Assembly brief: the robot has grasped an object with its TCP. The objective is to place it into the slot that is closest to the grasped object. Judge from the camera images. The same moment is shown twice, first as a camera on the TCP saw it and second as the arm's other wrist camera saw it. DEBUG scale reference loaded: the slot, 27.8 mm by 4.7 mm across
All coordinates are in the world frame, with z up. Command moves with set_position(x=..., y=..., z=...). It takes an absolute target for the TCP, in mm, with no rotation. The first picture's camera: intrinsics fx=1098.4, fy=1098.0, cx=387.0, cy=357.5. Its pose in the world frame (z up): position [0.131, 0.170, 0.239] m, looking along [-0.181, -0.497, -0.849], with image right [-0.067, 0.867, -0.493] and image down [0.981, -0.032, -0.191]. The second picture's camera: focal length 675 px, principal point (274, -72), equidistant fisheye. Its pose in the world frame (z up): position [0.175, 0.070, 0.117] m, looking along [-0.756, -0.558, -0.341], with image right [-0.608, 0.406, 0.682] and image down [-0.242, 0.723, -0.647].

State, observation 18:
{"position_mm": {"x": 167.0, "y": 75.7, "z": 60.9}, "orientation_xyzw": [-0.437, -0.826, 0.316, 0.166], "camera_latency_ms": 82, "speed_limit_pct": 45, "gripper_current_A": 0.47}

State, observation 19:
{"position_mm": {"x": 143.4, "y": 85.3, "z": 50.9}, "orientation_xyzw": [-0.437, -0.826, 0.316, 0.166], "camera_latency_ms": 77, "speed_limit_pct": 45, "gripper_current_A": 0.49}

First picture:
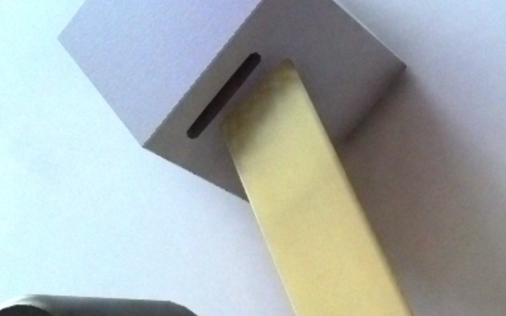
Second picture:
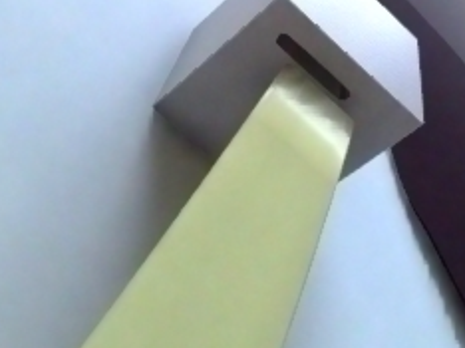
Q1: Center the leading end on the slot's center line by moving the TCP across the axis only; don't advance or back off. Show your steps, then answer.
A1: Now at {"x": 143.4, "y": 85.3, "z": 50.9}
Move by {"x": 4.1, "y": -4.2, "z": 2.9}
x: 143.4 + 4.1 = 147.5
y: 85.3 - 4.2 = 81.1
z: 50.9 + 2.9 = 53.8
So: set_position(x=147.5, y=81.1, z=53.8)
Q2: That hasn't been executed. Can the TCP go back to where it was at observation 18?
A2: set_position(x=167.0, y=75.7, z=60.9)
